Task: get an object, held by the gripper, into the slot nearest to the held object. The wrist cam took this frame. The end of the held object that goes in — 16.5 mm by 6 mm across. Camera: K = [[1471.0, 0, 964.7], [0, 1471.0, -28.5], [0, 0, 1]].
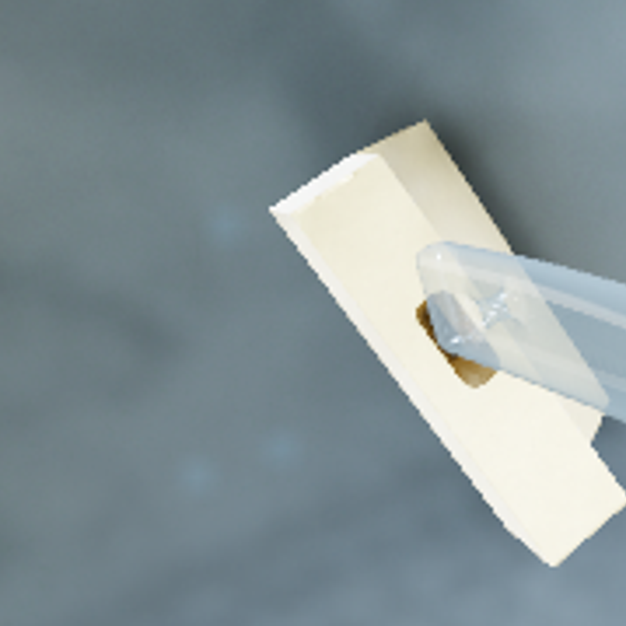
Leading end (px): (441, 294)
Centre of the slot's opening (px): (458, 339)
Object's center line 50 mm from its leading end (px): (585, 330)
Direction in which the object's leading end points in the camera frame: [-0.62, 0.08, 0.78]
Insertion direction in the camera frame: [-0.51, 0.12, 0.85]

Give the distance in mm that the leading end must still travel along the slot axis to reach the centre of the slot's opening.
Can't tell exactly from nearly end-on: probably 3 to 29 mm. A look from the side would help.
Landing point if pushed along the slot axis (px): (415, 285)

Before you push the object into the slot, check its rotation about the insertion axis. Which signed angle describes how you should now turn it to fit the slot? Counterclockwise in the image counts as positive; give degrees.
+18°

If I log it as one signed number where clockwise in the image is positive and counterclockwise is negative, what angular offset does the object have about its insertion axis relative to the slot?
18°

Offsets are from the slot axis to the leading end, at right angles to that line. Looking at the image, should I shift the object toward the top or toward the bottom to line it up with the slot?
Shift it toward the bottom of the image.

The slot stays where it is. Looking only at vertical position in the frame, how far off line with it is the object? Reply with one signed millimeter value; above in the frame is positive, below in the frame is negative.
+8.8 mm

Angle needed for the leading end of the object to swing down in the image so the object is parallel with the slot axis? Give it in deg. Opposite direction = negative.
+1

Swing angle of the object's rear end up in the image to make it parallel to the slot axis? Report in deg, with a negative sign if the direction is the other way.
+1

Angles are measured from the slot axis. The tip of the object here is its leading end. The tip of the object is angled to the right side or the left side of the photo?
It is angled to the left side.

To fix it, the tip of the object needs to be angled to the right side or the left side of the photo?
It needs to be angled to the right side.
